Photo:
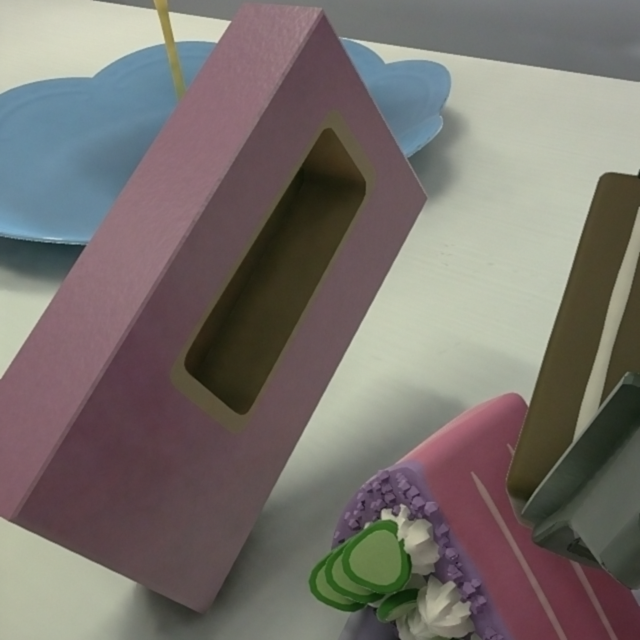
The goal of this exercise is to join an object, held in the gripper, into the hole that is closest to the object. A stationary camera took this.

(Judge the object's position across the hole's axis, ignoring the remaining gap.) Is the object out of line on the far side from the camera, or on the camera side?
On the camera side, 4.8 mm.
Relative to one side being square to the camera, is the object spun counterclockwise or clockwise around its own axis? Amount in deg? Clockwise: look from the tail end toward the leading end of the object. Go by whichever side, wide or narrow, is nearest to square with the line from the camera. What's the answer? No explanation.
clockwise, 22°
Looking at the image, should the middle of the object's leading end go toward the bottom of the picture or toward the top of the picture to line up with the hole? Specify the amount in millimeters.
down, 0.3 mm
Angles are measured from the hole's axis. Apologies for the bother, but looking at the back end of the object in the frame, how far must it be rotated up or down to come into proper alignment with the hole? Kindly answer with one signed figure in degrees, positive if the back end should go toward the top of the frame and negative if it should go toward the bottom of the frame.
-3°
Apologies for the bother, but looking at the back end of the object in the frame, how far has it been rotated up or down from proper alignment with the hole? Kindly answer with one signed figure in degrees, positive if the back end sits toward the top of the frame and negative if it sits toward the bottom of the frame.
+3°
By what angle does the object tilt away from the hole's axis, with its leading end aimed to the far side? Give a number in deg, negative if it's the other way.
-10
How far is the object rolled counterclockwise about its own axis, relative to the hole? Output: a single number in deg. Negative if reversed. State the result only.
+1
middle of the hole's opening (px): (283, 269)
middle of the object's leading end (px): (556, 344)
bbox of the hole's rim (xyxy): [179, 116, 371, 420]
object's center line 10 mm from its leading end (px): (610, 356)
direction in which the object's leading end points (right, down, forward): [-0.88, -0.22, 0.42]
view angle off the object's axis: 79°
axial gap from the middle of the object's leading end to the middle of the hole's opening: 70.4 mm
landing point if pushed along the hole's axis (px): (271, 264)
